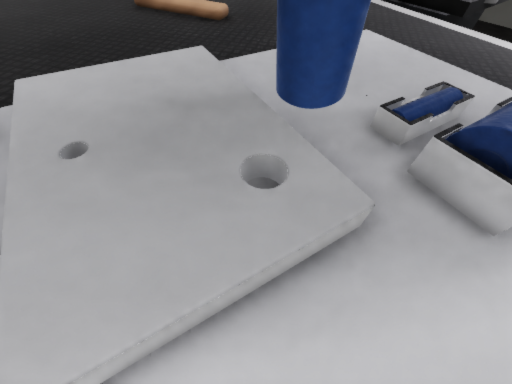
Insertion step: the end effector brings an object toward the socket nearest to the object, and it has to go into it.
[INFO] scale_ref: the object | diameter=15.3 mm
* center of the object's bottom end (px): [310, 88]
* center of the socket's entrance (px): [264, 169]
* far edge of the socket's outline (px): [267, 153]
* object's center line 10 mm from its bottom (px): [316, 40]
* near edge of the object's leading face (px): [309, 110]
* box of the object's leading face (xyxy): [276, 70, 345, 110]
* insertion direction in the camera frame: [-0.03, 0.62, 0.78]
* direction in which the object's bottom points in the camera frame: [0.06, 0.56, 0.83]
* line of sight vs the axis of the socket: 44°

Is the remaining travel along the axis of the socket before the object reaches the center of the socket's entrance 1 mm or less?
no
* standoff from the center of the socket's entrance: 34.9 mm
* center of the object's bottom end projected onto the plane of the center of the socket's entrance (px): [288, 187]
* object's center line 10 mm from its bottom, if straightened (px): [320, 38]

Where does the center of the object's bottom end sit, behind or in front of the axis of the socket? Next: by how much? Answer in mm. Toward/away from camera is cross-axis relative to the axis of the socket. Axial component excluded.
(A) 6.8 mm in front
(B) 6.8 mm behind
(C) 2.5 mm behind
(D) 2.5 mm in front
A

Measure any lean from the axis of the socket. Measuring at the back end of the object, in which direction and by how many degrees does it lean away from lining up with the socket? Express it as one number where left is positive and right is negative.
+4°

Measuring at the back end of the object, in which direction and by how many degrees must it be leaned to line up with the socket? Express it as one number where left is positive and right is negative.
-4°

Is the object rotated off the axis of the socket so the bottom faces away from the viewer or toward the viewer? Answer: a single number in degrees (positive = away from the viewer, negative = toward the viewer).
5
